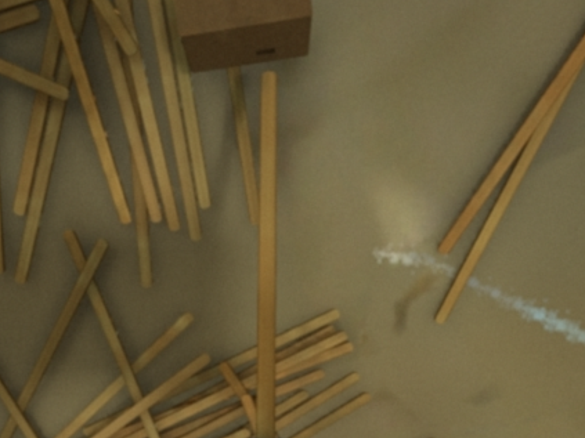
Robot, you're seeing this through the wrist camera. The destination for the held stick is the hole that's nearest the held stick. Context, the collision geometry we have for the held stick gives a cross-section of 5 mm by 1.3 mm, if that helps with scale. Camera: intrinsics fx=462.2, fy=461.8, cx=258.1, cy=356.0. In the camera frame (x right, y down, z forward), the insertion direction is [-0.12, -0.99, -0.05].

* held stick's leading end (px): x=269, y=73
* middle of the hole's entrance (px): x=265, y=51
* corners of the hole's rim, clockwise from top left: x=255, y=50, x=275, y=47, x=275, y=52, x=256, y=55
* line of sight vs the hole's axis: 60°
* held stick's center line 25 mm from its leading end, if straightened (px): x=278, y=154
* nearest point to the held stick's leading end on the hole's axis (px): x=268, y=75
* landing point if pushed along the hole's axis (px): x=266, y=49
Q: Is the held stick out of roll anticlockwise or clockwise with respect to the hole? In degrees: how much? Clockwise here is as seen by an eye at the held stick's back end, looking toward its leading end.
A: Unclear from this view: probably between 20° clockwise and 14° anticlockwise. A closer look or another angle would help.
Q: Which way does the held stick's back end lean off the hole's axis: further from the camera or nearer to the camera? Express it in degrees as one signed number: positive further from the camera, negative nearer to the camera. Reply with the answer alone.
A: -16
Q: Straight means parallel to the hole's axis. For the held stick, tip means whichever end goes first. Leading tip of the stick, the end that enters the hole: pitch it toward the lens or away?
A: Toward the lens
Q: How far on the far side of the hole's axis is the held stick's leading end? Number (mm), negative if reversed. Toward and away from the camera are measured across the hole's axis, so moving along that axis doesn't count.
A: -1.1
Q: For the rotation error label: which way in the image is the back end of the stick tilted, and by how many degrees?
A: Left, 6°
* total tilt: 17°
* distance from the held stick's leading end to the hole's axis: 1.1 mm
